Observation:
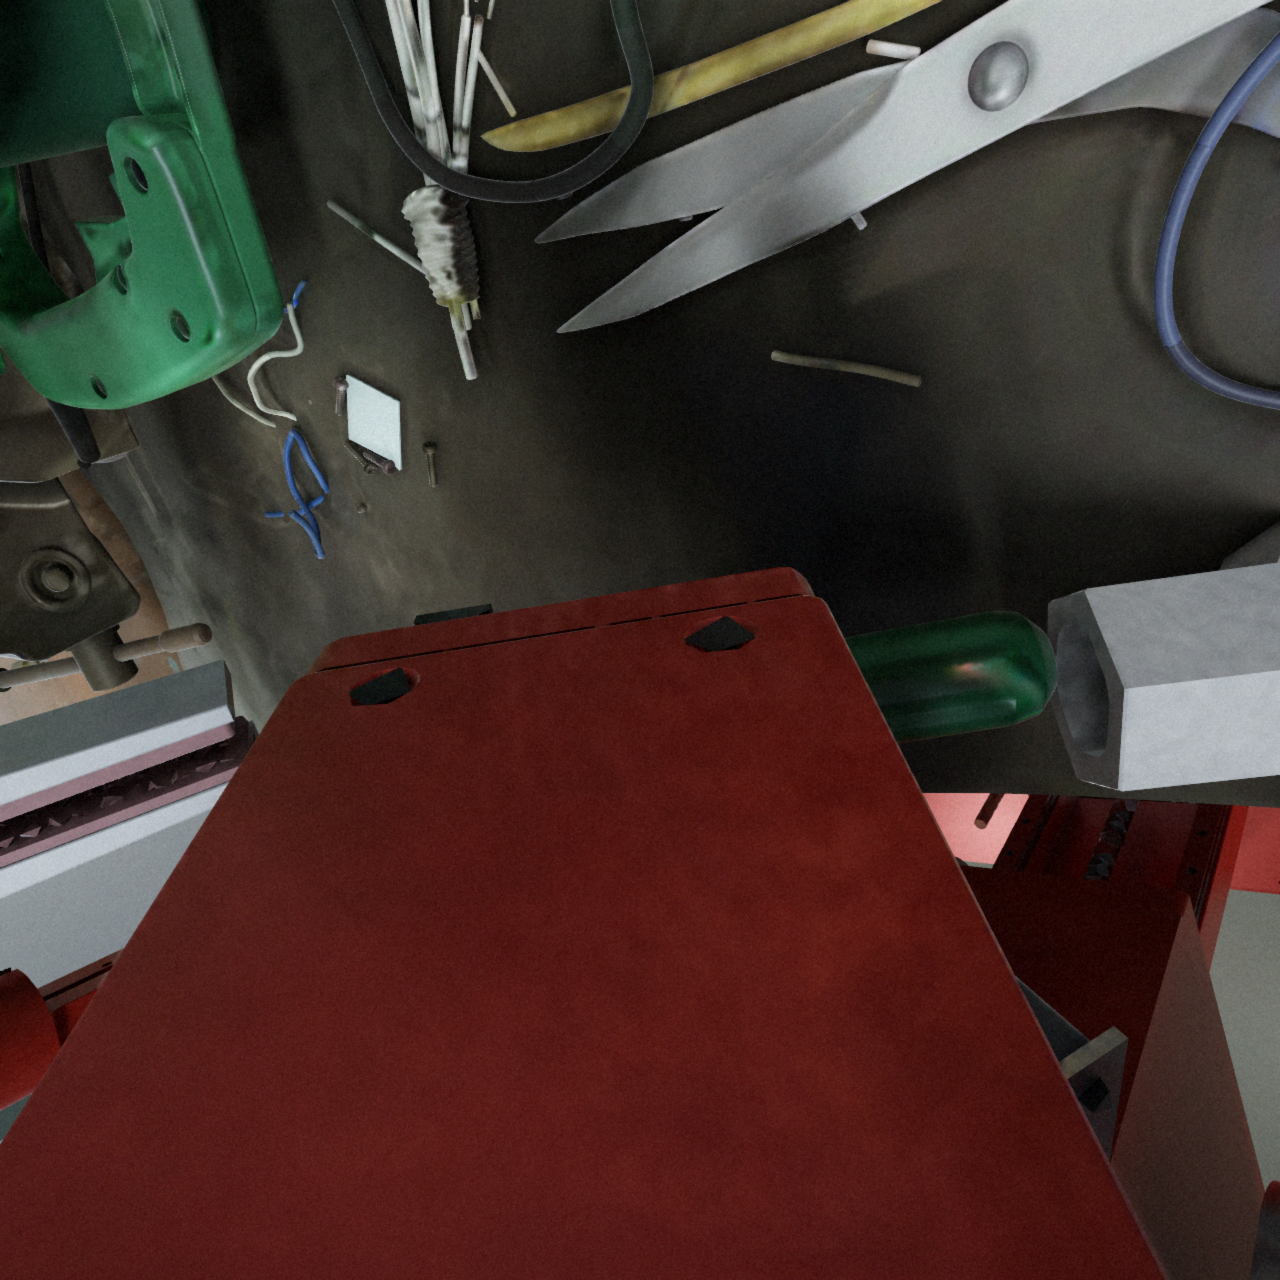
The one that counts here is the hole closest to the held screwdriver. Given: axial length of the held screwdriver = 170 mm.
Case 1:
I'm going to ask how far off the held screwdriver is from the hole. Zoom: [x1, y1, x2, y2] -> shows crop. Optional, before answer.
[790, 510, 1190, 910]
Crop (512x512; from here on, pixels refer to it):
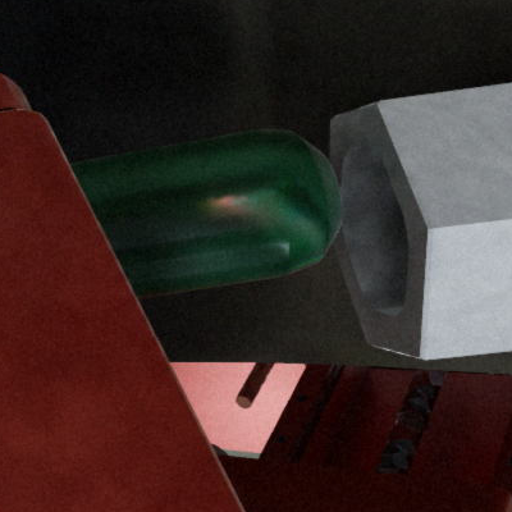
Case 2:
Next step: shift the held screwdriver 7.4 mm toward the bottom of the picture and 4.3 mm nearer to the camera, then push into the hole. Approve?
Not yet. Tilt the held screwdriver's tail end 2.2° toward the top of the picture and 3.7° further from the camera, pivoting on its leading end. Then make that move, and slide it straight in.
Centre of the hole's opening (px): (371, 230)
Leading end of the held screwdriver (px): (330, 192)
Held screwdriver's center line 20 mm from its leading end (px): (216, 210)
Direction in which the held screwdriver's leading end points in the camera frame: [0.98, -0.17, -0.07]
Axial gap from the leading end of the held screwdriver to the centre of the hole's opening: 4.3 mm
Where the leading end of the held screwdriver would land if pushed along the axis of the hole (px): (356, 188)
